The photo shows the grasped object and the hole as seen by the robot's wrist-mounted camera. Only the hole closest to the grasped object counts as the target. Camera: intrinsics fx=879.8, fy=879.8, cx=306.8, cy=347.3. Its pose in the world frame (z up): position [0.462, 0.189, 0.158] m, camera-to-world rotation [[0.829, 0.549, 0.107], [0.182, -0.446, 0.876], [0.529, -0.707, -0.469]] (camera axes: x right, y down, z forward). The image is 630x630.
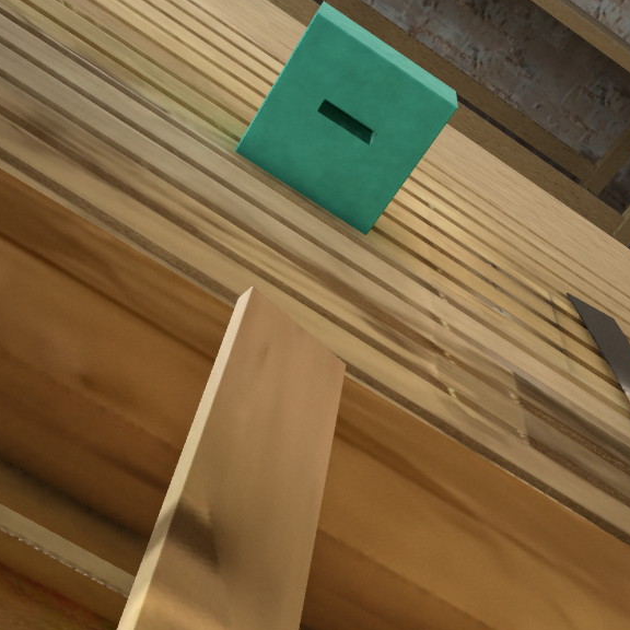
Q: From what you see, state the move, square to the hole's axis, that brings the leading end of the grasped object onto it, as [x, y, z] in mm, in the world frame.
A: [5.4, 0.4, -18.5]
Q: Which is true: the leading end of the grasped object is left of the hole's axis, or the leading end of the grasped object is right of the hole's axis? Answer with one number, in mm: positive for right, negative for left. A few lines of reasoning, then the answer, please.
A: Leading end at (293, 331), hole at (347, 122)
Gap along the axis ≈ 251.2 mm
Pushed straight in, it lands at (359, 84)
Its miss has a component of 10.7 px right
Scale that way ≈ 2.05 px/mm
Offset = 10.7 / 2.05 = 5.2 mm
Answer: 5.2
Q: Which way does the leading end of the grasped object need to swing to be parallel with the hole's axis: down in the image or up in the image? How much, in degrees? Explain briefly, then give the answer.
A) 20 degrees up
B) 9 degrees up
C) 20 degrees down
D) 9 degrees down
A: Leading end at (293, 331)
50 mm back along its center line: (251, 489)
If it were straight, that would be at (259, 459)
The difference has a component of 33.4 px down in the image
At about 4.25 px/mm, that's 33.4 / 4.25 = 7.9 mm
Its back end leans asin(7.9 / 50) = 9° that way, so its leading end points up in the image
Answer: D
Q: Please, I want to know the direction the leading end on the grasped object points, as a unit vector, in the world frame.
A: [-0.13, 0.98, 0.15]
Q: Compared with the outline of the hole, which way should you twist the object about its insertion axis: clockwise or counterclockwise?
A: Twist it counterclockwise.
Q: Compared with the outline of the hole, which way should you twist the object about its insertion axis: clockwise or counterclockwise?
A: Twist it counterclockwise.
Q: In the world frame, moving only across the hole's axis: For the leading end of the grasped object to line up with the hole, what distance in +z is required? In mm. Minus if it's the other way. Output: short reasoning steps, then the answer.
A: Move right ≈ -5.2 mm, along [0.84, 0.07, 0.53]
Move down in the image ≈ 18.5 mm, along [0.53, 0.04, -0.85]
z: -5.2 × 0.53 + 18.5 × -0.85 = -18.5 mm
Answer: -18.5
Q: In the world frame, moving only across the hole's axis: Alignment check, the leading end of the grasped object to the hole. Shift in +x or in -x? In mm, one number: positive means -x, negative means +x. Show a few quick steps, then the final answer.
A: Move right ≈ -5.2 mm, along [0.84, 0.07, 0.53]
Move down in the image ≈ 18.5 mm, along [0.53, 0.04, -0.85]
x: -5.2 × 0.84 + 18.5 × 0.53 = 5.4 mm
Answer: -5.4
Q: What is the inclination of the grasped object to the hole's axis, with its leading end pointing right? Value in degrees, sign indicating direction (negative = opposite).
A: 2
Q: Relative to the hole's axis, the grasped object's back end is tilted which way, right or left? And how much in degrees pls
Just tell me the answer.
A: 2 degrees left
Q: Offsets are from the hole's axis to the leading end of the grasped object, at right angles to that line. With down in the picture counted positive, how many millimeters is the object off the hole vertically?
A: -18.5 mm
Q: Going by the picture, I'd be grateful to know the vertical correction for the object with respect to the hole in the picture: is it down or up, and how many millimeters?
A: Down, 18.5 mm
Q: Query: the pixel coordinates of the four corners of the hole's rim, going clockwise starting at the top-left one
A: (324, 98), (377, 133), (369, 145), (317, 111)
